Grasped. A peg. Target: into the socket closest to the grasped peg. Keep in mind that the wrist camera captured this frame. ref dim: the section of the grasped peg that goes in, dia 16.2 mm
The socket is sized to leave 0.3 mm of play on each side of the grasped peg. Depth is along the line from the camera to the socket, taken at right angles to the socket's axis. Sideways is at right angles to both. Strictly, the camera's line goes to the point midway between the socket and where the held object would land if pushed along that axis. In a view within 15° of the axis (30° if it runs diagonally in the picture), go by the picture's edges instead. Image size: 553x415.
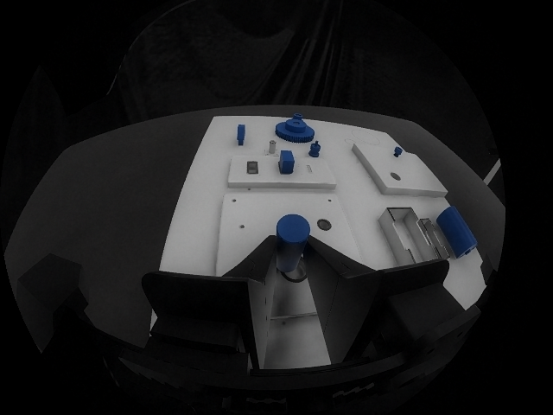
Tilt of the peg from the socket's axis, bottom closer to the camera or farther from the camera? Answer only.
Farther
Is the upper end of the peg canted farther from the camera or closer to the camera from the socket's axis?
Closer
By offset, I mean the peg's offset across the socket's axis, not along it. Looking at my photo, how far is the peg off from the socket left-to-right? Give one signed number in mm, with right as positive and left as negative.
-7.3 mm
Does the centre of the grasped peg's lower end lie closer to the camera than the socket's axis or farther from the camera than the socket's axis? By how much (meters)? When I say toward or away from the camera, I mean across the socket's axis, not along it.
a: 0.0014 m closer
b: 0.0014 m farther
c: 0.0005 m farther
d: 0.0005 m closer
b
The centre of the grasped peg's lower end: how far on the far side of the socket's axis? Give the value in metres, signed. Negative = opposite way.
+0.0014
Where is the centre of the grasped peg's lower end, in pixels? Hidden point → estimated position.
x=286, y=261
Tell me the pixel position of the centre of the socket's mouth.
x=295, y=268
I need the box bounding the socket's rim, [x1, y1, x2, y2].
[283, 257, 306, 279]
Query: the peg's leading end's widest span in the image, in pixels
23 px
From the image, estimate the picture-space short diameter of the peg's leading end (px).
21 px
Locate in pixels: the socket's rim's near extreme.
x=291, y=278
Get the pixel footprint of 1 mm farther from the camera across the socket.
1.3
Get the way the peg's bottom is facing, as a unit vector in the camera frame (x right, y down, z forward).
[-0.02, 0.57, 0.82]
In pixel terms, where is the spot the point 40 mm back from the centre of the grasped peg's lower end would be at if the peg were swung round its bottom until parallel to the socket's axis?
x=296, y=227
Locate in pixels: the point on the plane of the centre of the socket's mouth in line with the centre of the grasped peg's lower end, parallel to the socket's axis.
x=286, y=263
